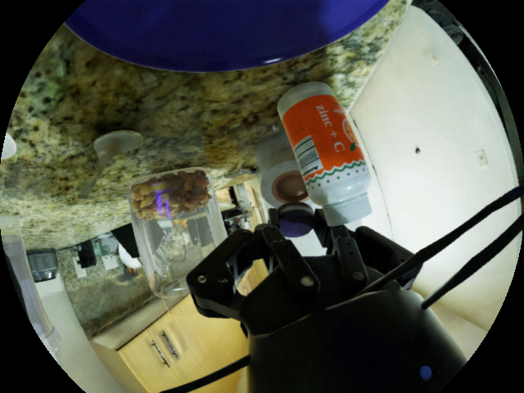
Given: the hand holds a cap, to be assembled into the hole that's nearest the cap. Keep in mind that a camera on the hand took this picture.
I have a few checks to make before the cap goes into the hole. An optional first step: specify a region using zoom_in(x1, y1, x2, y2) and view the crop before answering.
zoom_in(240, 150, 340, 250)
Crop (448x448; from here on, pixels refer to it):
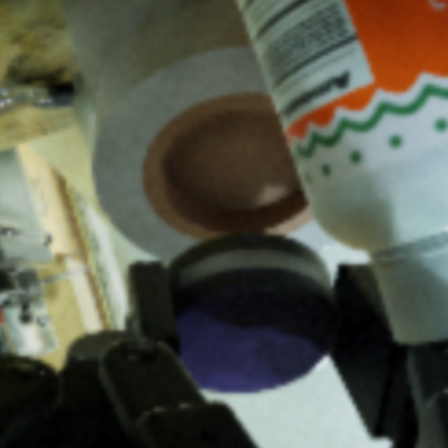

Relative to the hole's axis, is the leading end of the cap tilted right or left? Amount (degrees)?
0.5° left

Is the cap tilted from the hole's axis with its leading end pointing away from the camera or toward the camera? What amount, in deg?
0.7° toward

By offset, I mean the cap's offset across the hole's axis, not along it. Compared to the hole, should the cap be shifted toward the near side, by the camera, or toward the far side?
Toward the near side, 6 mm.

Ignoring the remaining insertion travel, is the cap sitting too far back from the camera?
Yes.
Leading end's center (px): [242, 292]
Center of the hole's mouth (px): [243, 175]
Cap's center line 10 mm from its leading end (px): [247, 328]
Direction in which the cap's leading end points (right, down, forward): [0.02, -0.70, 0.71]
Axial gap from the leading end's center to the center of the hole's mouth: 32 mm
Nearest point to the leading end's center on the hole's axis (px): [256, 273]
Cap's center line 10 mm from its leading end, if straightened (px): [246, 328]
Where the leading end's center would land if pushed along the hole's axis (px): [231, 194]
